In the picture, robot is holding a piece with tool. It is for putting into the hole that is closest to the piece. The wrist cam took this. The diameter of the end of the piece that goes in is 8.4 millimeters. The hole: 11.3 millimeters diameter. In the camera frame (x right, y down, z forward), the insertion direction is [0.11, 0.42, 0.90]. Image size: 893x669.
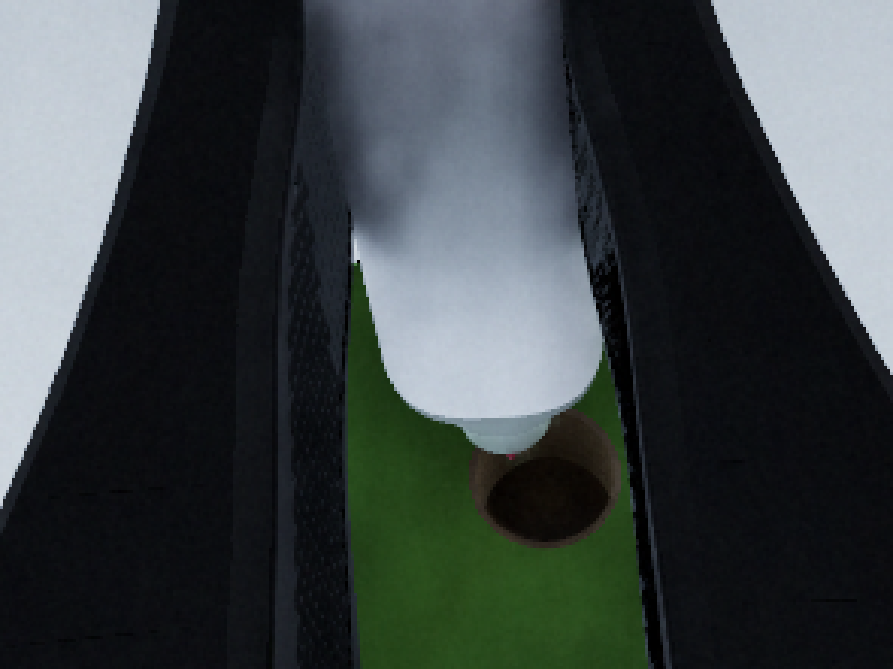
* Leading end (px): (511, 456)
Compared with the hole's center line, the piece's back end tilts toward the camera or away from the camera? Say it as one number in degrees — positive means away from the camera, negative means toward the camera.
7
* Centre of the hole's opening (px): (544, 475)
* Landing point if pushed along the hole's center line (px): (512, 462)
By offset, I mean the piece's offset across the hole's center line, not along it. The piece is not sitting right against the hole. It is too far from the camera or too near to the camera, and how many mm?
Too far from the camera, by 1.4 mm.
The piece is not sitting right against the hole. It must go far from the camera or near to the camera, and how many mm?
Near to the camera, by 1.4 mm.
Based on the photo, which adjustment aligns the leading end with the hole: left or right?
Right
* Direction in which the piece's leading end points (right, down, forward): [0.12, 0.52, 0.84]
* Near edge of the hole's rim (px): (552, 541)
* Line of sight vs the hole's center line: 18°
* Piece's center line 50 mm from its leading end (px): (462, 119)
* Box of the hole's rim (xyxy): [476, 410, 613, 541]
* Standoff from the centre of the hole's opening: 0.15 cm
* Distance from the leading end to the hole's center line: 0.29 cm
